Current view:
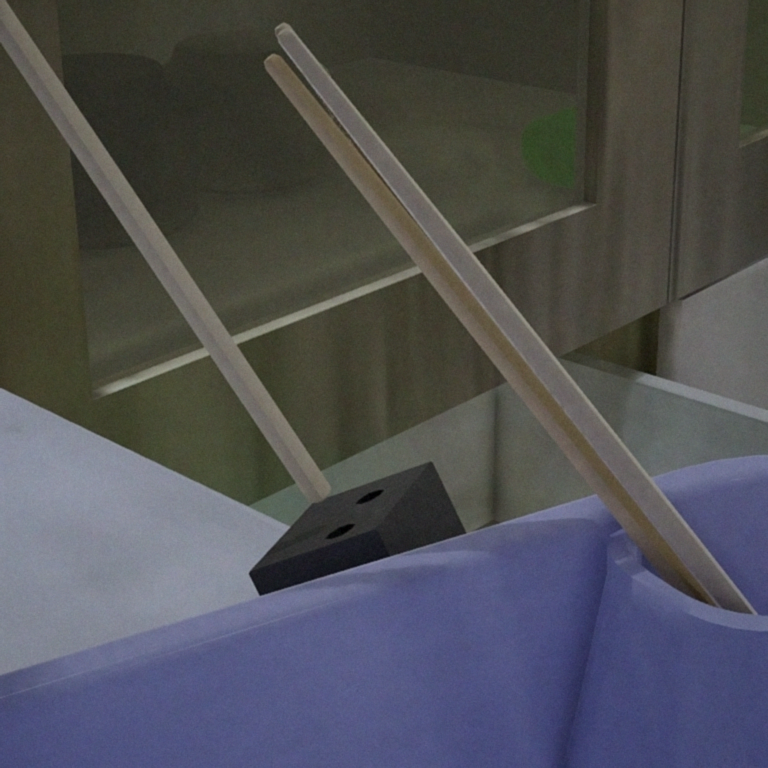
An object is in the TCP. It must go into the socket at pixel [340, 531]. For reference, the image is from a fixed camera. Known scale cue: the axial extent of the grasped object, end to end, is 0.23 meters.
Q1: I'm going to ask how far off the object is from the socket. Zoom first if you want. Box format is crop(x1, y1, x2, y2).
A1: crop(230, 400, 420, 590)
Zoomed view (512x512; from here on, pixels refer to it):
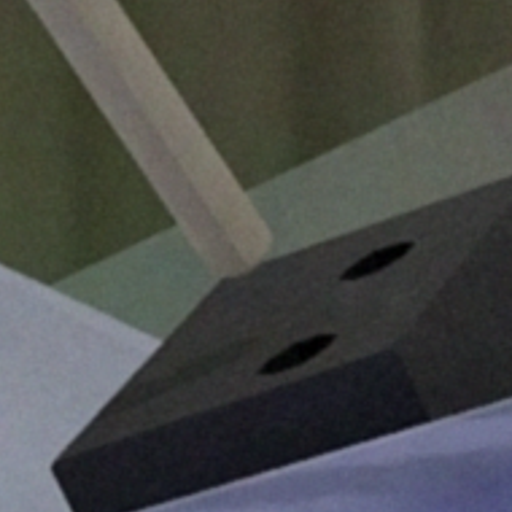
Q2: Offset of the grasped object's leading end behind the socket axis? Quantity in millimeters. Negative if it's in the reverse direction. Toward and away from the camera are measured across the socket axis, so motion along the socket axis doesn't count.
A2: 9
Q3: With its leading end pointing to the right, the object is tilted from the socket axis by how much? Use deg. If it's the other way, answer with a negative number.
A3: 7
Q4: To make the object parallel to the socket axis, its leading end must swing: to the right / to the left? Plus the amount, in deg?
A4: Left, 7 degrees
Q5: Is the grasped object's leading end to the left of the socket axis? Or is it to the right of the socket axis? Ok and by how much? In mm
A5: 0 mm
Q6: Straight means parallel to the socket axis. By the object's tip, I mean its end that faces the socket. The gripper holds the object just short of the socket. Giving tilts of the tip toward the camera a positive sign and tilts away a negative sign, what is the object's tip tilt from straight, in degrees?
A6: -10°
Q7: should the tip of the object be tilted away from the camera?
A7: no
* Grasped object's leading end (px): [246, 261]
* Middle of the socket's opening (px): [297, 354]
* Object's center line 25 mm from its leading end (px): [98, 39]
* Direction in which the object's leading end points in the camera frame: [0.50, 0.79, 0.35]
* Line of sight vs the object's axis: 68 degrees
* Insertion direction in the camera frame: [0.43, 0.89, 0.18]
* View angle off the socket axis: 76 degrees
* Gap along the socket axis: 7 mm
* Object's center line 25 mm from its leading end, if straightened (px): [123, 11]
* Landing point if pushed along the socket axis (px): [282, 332]
